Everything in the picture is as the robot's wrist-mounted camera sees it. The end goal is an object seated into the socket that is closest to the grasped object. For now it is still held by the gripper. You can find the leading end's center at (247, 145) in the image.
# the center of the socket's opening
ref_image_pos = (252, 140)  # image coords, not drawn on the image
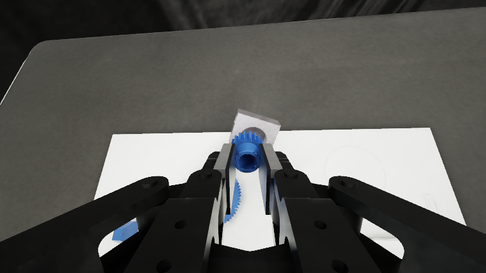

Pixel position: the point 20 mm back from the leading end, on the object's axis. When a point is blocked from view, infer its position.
(247, 162)

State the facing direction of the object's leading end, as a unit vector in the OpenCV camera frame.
[0.01, -0.42, 0.91]

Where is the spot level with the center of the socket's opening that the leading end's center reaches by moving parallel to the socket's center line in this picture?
(246, 132)

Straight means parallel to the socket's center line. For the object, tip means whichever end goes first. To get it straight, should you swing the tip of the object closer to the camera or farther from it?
farther

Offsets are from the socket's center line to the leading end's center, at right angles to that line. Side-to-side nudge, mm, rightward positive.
4 mm

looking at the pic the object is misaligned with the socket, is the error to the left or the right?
to the left

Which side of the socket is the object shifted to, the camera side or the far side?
The camera side, 8 mm.

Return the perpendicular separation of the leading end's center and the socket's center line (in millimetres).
9 mm
